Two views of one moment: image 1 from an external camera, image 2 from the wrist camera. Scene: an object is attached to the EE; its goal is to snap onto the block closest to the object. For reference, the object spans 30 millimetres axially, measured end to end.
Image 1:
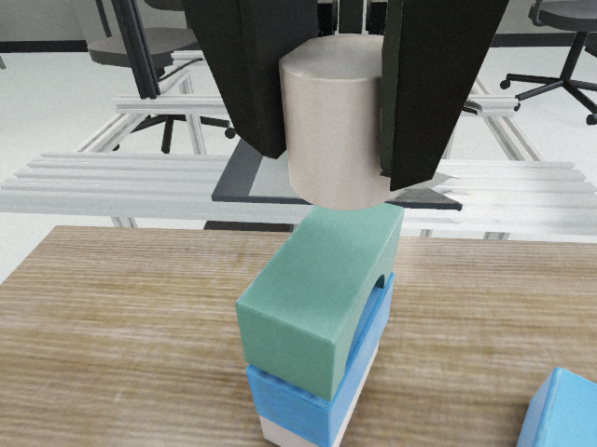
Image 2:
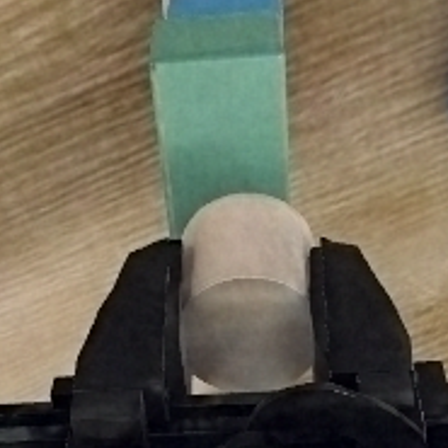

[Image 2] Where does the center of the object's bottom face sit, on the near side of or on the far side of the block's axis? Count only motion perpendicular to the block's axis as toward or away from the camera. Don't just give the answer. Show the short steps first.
Image 2: leading end at (247, 250), block at (226, 183)
Image 1: leading end at (345, 176), block at (330, 247)
Let g be the gap along the axis, d the offset away from image 2's camera, and s the offset to the right in image 2
s ≈ 4.7 mm
In image 2 it looks 14.0 mm out along the axis: 0.46 g + 0.89 d - 0.02 s = 14.0
In image 1 it looks 18.4 mm out along the axis: 0.74 g - 0.6 d - 0.31 s = 18.4
Solving: g = 28.0 mm, d = 1.4 mm
So: Far side
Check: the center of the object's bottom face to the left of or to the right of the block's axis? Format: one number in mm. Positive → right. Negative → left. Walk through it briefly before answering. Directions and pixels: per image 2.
Leading end at (247, 250), block at (226, 183)
Gap along the axis ≈ 27.9 mm
Pushed straight on, it lands at (246, 188)
Its miss has a component of 19.9 px right
Scale that way ≈ 4.24 px/mm
Offset = 19.9 / 4.24 = 4.7 mm
So: 4.7
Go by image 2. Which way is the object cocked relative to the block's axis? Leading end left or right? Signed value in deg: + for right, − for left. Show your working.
Leading end at (247, 250)
30 mm back along its center line: (248, 338)
If it were straight, that would be at (248, 332)
The difference has a component of 0.0 px right
At about 5.28 px/mm, that's 0.0 / 5.28 = 0.0 mm
Its back end leans asin(0.0 / 30) = 0° that way
So: 0
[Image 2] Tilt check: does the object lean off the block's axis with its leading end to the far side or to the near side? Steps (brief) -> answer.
If it were straight, the object would be seen about 31° from end-on
It's seen about 34° from end-on
Its back end leans 34 - 31 = 3° to the far side, so its leading end points to the near side
So: Near side
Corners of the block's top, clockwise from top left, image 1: (327, 187), (406, 206), (335, 344), (232, 301)
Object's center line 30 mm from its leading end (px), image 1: (347, 53)
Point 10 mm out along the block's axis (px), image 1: (330, 222)
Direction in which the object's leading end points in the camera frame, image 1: [0.06, 0.75, 0.65]
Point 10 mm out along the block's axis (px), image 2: (226, 203)
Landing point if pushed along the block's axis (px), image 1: (342, 255)
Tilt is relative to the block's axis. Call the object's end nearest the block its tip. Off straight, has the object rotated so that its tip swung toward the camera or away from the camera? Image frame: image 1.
Away from the camera
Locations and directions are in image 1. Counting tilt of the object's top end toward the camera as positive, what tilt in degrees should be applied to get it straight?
-2°
